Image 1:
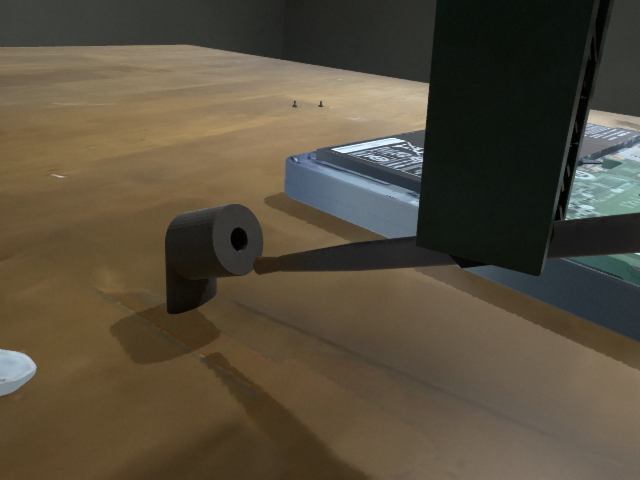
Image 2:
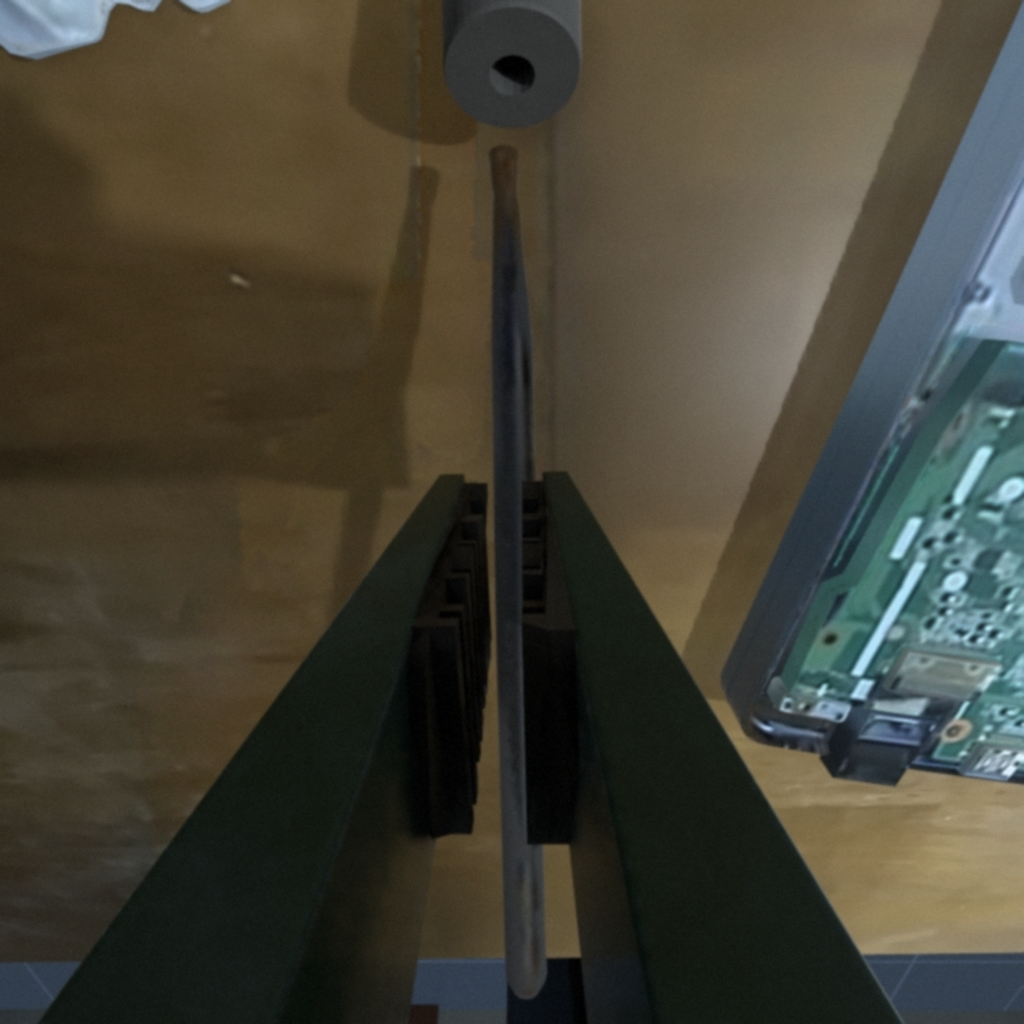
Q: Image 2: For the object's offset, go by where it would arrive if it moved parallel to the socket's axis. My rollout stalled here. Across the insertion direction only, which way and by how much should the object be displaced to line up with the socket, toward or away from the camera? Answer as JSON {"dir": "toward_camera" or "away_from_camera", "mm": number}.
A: {"dir": "toward_camera", "mm": 7.8}
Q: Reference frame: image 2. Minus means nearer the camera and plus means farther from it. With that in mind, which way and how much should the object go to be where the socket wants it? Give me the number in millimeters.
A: -7.8 mm
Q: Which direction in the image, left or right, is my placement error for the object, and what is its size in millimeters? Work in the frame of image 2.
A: Left, 1.7 mm
